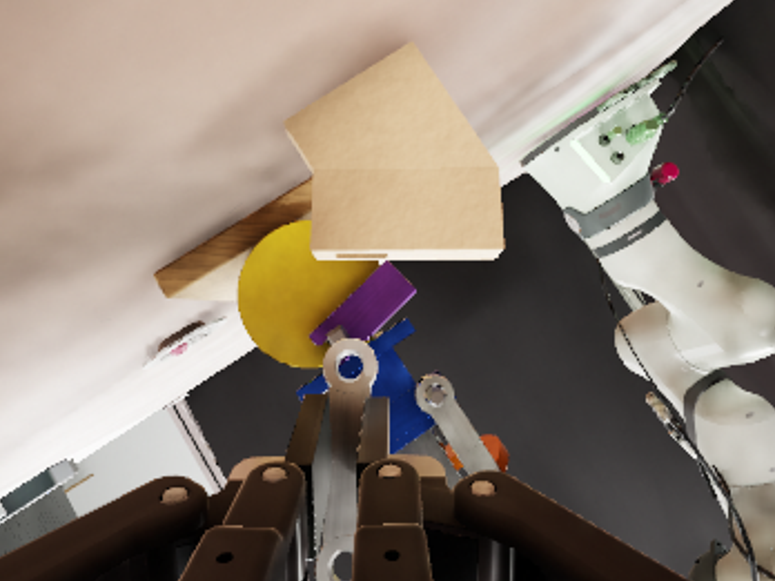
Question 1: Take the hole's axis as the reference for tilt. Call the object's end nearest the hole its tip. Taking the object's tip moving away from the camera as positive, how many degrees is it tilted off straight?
4°
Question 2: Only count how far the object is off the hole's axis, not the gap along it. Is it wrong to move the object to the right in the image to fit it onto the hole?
No
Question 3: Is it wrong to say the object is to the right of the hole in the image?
Yes
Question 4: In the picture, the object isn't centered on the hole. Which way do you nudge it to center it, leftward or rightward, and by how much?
Rightward, 2.8 mm
